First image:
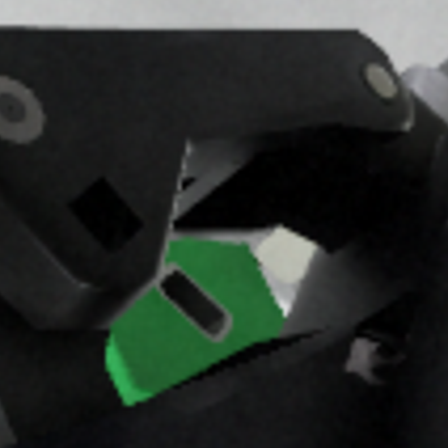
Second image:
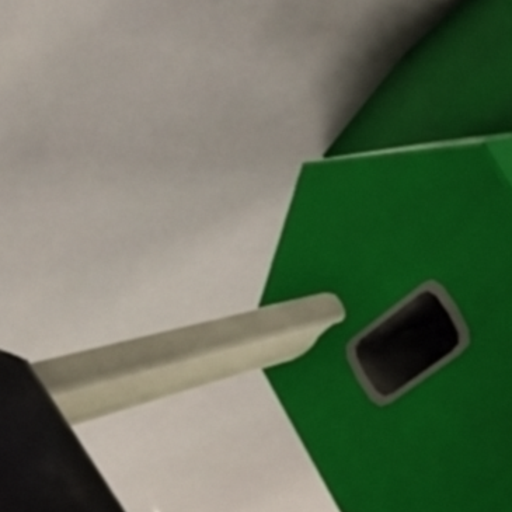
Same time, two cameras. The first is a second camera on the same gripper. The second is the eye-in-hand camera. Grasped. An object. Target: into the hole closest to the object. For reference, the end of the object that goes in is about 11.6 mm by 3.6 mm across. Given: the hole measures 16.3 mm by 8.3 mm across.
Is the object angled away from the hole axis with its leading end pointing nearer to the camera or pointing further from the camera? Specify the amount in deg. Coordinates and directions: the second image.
1° further
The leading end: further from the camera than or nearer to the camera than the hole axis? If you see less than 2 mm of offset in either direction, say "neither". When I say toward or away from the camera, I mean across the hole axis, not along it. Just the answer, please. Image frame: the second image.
nearer
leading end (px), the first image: [270, 267]
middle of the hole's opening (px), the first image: [194, 302]
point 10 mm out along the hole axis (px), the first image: [221, 281]
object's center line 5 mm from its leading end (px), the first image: [286, 256]
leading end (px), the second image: [322, 323]
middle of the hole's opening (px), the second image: [405, 344]
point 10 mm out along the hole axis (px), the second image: [356, 359]
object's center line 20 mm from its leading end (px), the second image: [205, 354]
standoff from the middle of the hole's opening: 18 mm
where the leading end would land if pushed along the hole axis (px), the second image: [414, 297]
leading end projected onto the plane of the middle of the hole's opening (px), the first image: [218, 307]
